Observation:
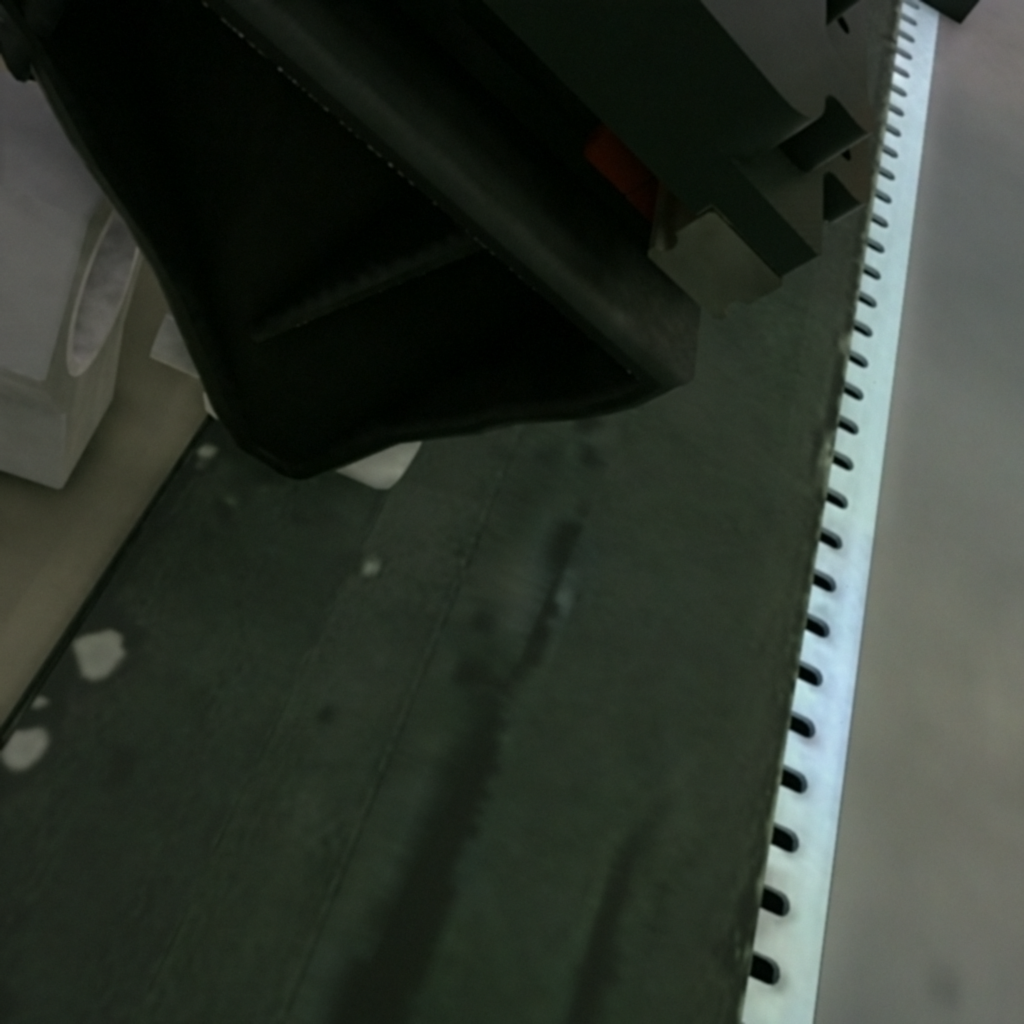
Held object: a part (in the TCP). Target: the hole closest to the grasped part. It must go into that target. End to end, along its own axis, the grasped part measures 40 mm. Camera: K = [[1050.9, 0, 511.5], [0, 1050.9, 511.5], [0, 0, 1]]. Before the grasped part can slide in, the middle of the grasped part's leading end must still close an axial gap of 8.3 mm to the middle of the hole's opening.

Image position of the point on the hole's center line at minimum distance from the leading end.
(166, 304)
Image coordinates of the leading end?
(167, 319)
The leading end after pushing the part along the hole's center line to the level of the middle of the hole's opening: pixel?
(110, 298)
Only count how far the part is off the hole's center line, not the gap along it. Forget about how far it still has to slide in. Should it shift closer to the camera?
Yes
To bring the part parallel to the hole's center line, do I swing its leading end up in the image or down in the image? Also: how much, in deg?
down, 5 degrees
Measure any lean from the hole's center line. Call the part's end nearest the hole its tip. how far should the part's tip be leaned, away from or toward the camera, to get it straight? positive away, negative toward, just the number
+5°
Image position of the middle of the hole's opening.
(107, 281)
